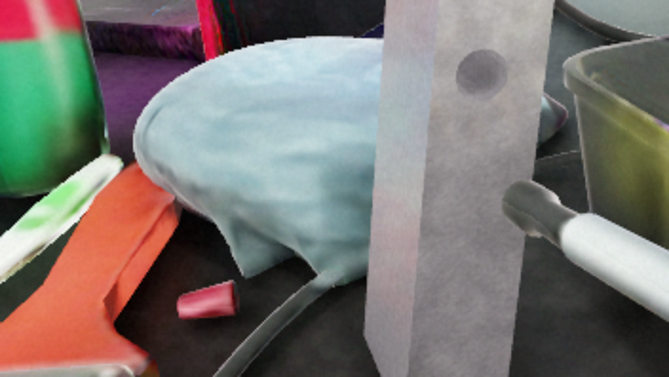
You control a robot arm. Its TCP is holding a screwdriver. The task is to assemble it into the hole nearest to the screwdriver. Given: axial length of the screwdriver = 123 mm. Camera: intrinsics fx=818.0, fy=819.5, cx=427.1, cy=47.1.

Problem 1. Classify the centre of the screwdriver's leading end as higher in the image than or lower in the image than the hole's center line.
Lower
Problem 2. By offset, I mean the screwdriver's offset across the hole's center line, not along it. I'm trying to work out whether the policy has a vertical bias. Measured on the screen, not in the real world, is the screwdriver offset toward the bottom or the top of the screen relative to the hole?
Bottom
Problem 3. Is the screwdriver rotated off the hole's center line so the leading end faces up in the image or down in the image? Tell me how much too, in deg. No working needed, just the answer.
10° down
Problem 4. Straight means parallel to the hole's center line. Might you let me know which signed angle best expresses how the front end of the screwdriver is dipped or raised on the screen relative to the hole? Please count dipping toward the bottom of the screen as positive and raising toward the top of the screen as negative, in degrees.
+10°
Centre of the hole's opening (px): [482, 75]
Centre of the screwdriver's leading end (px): [520, 201]
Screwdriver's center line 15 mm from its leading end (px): [588, 239]
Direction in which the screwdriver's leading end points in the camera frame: [-0.39, -0.11, 0.91]
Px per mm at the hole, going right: 6.1
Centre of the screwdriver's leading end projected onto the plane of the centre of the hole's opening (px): [452, 128]
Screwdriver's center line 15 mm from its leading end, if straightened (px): [578, 262]
